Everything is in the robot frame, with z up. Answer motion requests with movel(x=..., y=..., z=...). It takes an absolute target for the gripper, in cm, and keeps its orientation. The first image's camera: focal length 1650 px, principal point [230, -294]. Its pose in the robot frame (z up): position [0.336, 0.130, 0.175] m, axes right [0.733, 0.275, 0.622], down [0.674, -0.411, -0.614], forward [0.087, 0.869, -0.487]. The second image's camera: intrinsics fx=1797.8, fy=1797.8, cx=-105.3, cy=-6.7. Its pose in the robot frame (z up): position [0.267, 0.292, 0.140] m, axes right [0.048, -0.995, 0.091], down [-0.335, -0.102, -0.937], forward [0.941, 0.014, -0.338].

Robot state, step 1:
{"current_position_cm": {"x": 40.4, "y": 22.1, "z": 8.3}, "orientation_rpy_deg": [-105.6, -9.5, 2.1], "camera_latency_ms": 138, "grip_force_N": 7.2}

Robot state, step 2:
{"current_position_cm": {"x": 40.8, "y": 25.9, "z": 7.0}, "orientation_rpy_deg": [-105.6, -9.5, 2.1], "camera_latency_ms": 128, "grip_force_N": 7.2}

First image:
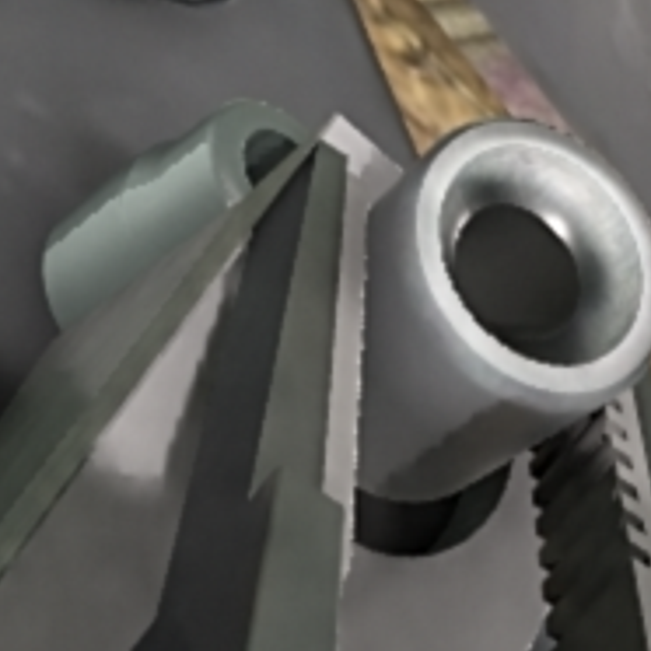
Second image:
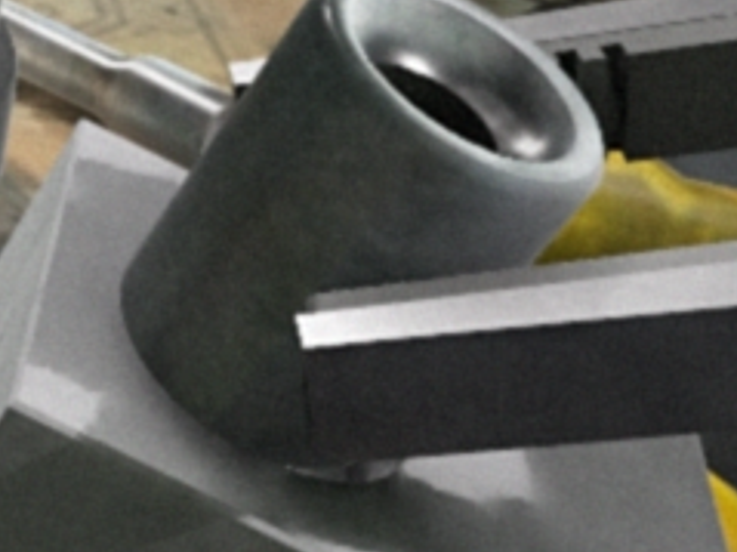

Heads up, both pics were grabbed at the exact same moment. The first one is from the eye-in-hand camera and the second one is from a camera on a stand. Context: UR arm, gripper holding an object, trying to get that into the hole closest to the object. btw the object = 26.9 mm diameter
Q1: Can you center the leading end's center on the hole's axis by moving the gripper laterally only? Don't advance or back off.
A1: movel(x=41.0, y=25.6, z=6.9)
